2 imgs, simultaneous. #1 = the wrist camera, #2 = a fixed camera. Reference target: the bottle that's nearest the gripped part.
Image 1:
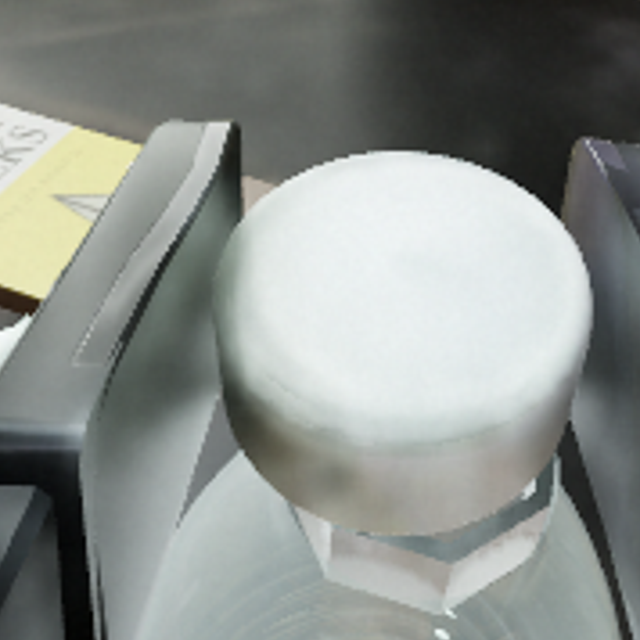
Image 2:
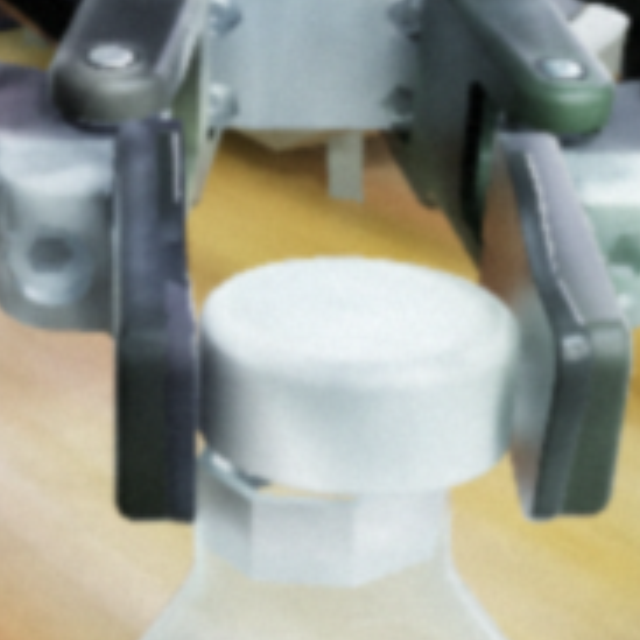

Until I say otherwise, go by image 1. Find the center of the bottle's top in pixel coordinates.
x=426, y=412

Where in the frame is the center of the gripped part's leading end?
x=398, y=360

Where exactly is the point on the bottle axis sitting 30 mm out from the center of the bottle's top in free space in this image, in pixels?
x=480, y=137

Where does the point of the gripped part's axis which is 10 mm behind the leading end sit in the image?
x=403, y=280

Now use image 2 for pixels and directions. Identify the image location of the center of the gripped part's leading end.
x=354, y=426

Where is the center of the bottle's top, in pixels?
x=322, y=448

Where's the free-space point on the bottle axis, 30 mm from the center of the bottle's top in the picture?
x=321, y=147

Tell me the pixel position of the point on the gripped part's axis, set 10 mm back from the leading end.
x=361, y=327

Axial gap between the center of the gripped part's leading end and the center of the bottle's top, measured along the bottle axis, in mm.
3.4 mm

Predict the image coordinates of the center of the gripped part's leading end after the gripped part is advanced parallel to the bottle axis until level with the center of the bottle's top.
x=354, y=458

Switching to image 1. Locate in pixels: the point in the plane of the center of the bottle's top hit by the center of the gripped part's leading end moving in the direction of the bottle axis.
x=394, y=384

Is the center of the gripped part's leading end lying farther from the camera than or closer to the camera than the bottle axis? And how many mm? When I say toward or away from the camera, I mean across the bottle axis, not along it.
farther, 2.1 mm
